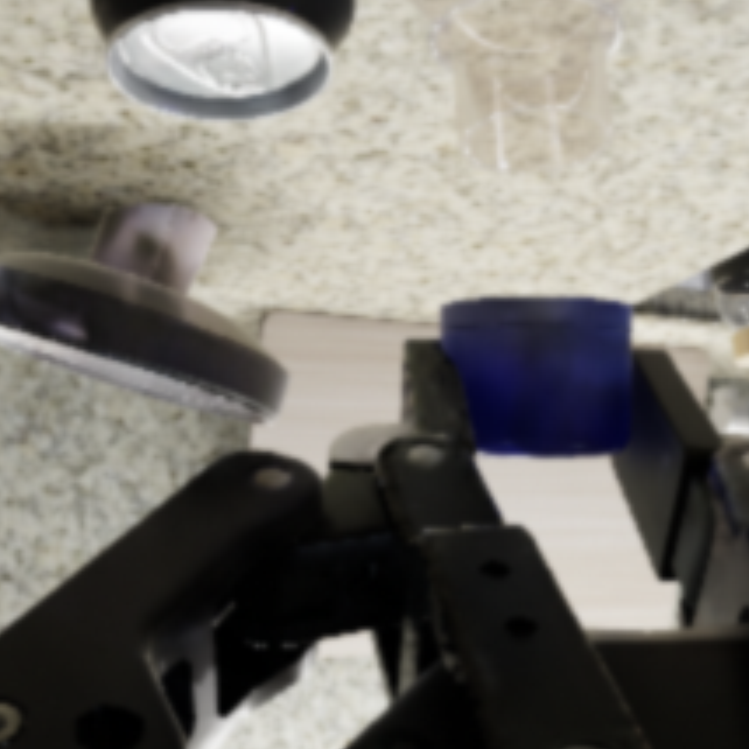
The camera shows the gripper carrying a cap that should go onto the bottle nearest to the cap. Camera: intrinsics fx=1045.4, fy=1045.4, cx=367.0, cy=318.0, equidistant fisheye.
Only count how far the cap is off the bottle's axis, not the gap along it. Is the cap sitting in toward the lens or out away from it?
out
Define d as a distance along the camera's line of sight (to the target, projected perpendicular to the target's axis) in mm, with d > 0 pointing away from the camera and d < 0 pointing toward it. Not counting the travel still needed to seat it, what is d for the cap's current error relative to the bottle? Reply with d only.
8.1
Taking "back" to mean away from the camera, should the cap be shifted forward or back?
forward
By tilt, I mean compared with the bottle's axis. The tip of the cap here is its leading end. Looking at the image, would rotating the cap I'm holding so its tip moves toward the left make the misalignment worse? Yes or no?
No
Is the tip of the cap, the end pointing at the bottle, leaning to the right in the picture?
Yes
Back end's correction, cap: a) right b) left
a
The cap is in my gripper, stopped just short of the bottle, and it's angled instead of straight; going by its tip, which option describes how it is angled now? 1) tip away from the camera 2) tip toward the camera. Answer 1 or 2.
2
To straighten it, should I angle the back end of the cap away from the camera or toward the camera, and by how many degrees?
Toward the camera, 10 degrees
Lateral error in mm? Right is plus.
-2.1 mm
